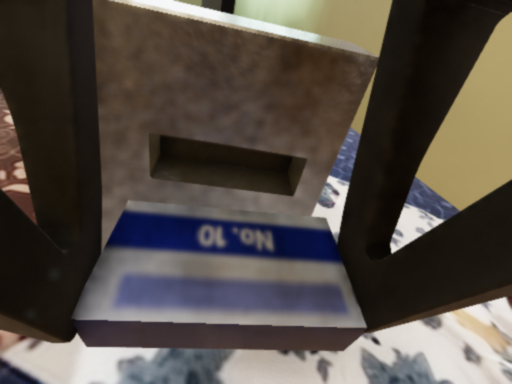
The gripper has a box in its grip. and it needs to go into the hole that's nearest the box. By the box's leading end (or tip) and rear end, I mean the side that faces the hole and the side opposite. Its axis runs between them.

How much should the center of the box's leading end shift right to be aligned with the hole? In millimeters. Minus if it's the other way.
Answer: -1

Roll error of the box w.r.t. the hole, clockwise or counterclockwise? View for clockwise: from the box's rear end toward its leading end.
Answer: Counterclockwise

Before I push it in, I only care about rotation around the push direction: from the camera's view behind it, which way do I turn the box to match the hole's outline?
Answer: Clockwise

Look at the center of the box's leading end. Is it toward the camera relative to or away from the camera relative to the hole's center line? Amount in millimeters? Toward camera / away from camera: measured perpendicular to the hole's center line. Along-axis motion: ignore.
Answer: Toward, 4 mm

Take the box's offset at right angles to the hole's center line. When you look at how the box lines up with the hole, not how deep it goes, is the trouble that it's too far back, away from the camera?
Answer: No

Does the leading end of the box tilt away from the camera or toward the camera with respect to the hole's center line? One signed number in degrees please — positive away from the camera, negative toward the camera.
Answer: -5

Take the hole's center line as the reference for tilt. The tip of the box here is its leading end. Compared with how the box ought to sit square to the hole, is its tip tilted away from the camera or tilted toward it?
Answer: Toward it

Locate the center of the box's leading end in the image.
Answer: (229, 225)

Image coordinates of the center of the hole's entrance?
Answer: (228, 167)

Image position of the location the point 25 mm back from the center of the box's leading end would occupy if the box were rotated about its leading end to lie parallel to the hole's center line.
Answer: (227, 318)

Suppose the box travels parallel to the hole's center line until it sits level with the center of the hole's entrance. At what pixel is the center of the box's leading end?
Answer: (231, 159)
